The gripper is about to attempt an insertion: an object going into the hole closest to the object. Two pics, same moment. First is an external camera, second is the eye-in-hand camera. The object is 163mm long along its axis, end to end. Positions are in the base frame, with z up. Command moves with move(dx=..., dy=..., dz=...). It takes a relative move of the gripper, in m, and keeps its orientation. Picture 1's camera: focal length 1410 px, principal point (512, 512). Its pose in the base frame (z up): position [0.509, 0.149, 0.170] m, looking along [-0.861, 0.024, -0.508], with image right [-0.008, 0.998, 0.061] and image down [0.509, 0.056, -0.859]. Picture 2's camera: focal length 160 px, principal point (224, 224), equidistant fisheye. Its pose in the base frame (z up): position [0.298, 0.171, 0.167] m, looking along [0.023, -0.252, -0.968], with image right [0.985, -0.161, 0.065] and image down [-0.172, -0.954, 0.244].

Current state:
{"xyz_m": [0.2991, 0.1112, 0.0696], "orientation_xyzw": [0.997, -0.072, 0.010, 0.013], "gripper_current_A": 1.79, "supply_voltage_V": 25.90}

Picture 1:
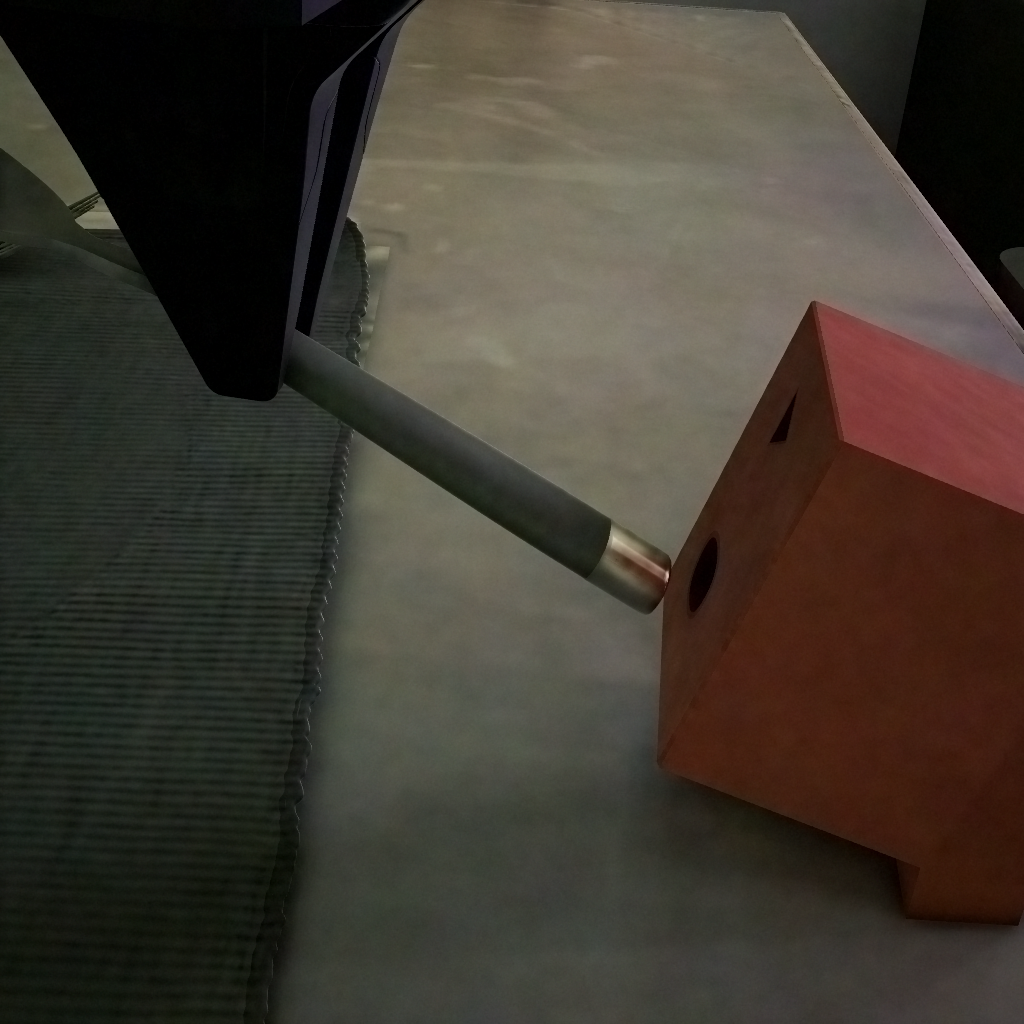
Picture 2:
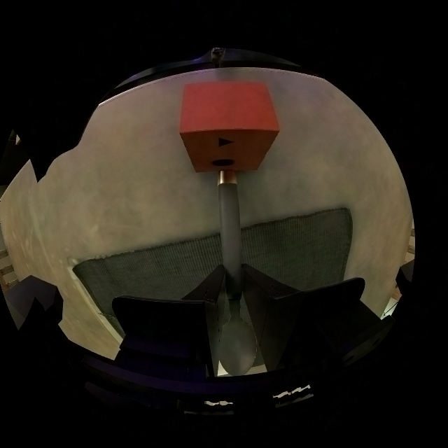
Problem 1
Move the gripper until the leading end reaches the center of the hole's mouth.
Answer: move(dx=-0.0016, dy=0.0075, dz=0.0018)
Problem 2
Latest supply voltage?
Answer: 25.90 V
